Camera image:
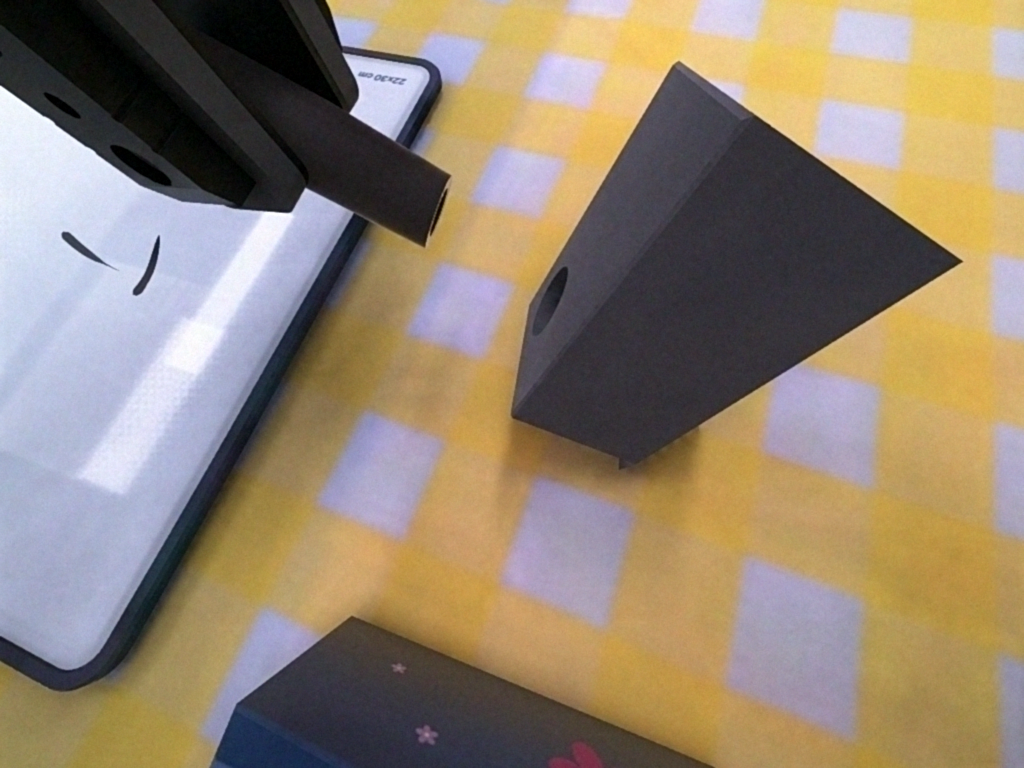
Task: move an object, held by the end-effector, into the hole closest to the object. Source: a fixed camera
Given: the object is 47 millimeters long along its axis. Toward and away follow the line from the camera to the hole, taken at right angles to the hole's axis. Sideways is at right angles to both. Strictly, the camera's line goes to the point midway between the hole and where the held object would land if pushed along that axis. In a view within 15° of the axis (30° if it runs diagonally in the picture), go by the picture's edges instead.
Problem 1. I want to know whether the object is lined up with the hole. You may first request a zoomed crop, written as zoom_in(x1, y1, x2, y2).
zoom_in(240, 0, 690, 450)
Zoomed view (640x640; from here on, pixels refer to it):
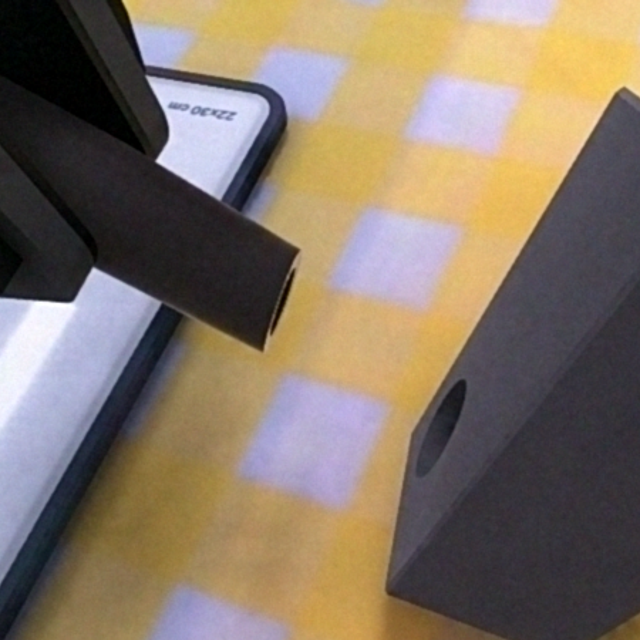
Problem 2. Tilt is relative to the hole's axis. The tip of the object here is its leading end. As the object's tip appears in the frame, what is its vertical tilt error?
Tip tilted down
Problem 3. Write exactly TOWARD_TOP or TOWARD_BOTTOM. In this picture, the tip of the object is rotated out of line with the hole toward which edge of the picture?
TOWARD_BOTTOM
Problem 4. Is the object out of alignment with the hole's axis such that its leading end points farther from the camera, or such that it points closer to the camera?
Farther
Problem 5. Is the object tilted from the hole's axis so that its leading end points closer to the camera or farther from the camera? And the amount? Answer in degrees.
Farther, 5°
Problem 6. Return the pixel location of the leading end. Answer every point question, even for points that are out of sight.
(285, 303)
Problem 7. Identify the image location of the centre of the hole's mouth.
(439, 428)
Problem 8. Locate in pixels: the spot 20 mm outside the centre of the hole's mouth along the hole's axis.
(318, 372)
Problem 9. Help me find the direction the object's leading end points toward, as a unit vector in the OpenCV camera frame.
[0.88, 0.36, 0.31]
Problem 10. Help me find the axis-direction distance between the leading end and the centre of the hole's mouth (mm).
27.9 mm
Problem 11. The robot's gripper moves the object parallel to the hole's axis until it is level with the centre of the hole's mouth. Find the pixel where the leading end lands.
(455, 387)
